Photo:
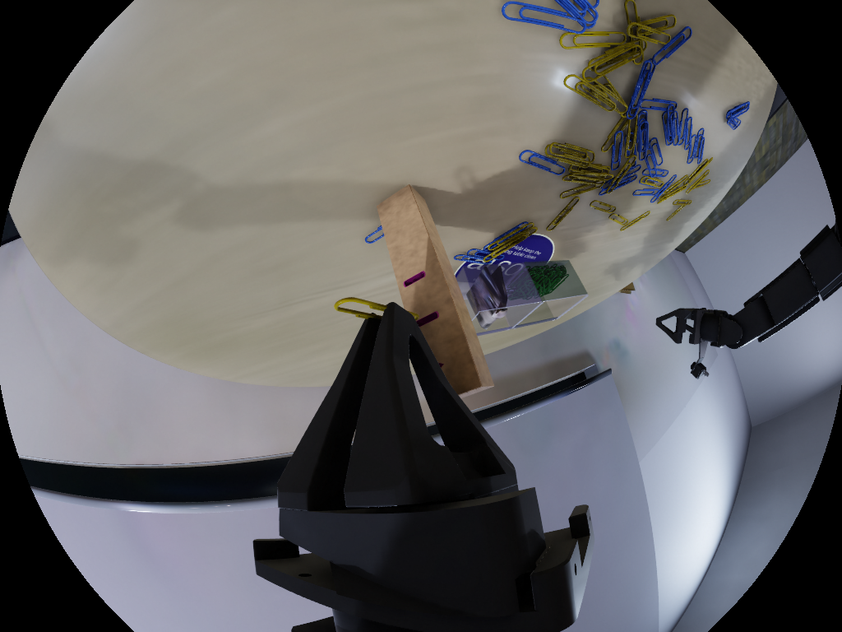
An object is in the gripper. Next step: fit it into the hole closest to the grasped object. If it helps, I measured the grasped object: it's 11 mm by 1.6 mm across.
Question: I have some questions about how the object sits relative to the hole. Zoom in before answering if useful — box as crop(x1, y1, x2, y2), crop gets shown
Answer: crop(360, 250, 460, 350)
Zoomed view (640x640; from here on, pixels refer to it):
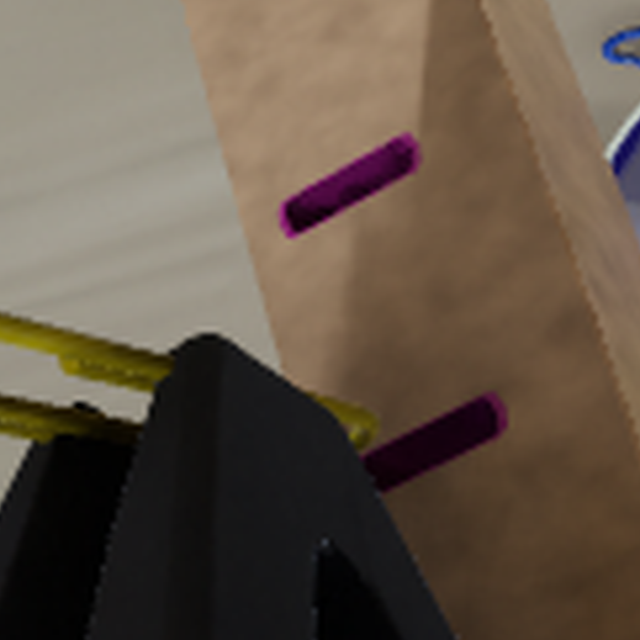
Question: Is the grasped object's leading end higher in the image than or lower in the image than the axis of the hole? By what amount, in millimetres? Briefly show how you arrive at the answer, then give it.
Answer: Leading end at (346,451), hole at (428,446)
Gap along the axis ≈ 11.1 mm
Pushed straight in, it lands at (419,479)
Its miss has a component of 33.6 px toward the bottom of the picture
Scale that way ≈ 12.76 px/mm
Offset = 33.6 / 12.76 = 2.6 mm
=> 2.6 mm lower
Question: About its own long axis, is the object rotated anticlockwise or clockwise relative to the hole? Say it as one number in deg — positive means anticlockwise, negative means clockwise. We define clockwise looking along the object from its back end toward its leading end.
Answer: -1
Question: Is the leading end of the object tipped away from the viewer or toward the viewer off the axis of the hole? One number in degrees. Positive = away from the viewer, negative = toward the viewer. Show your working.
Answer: If it were straight, the object would be seen about 34° from end-on
It's seen about 32° from end-on
Its back end leans 34 - 32 = 2° toward the viewer, so its leading end points away from the viewer
=> +2
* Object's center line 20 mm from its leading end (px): (185,417)
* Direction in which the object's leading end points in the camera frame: [0.50, 0.12, 0.86]
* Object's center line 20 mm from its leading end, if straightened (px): (186,390)
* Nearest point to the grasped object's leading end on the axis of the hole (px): (355,416)
